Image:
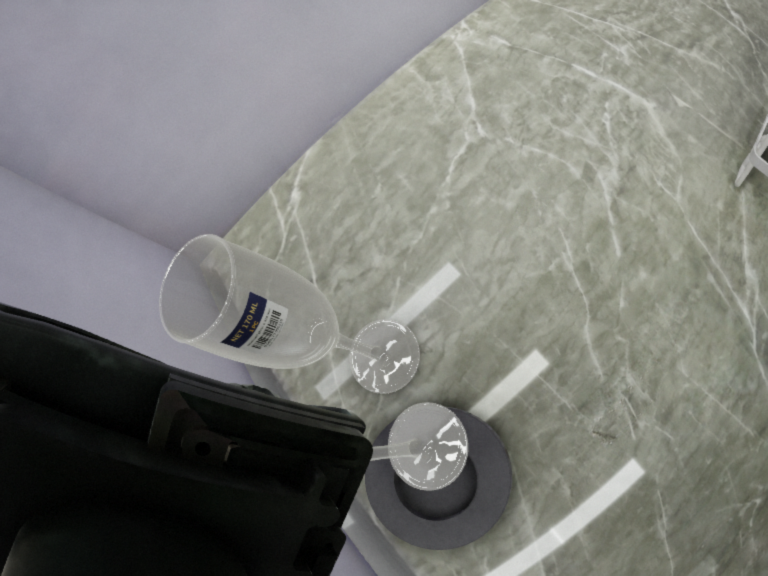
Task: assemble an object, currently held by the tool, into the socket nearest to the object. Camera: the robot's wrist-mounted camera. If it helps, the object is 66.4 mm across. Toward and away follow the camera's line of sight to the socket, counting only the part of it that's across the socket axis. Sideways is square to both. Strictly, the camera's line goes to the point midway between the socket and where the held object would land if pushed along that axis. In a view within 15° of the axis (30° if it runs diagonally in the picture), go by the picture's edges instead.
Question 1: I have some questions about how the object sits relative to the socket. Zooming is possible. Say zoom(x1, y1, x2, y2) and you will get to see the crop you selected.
zoom(310, 336, 550, 576)
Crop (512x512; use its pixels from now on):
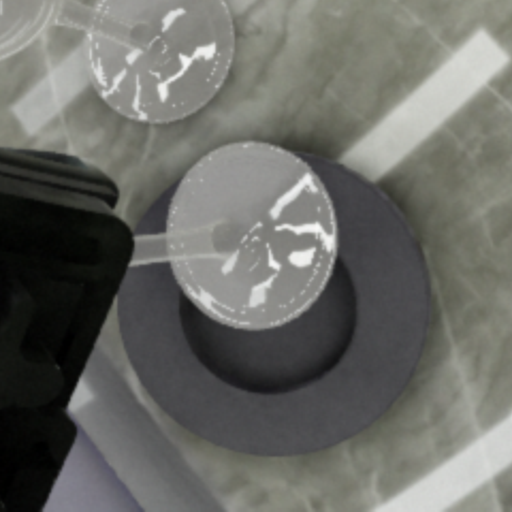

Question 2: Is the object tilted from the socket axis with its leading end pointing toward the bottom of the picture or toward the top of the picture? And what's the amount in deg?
down, 8°

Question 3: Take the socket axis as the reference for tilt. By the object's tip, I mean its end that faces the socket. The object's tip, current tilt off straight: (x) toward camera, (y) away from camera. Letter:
x

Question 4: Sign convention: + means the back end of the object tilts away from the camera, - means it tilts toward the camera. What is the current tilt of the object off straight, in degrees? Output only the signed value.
+11

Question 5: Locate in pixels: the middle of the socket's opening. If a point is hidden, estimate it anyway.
(265, 308)

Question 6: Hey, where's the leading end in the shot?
(249, 236)

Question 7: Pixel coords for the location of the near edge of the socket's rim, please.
(344, 265)

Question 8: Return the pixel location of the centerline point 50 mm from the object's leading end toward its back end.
(169, 246)

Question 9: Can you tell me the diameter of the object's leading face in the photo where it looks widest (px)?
187 px

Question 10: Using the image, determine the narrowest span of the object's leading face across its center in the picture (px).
169 px

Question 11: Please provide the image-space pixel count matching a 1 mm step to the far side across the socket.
2.6

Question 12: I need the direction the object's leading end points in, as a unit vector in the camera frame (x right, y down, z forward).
[0.56, 0.27, 0.78]

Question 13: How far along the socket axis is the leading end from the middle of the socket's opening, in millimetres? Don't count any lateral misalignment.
Unclear at this size: probably 3 to 36 mm. A closer look would help.

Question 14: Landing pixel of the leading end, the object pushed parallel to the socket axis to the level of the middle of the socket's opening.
(265, 230)

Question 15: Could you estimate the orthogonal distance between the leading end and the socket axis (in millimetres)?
30.3 mm
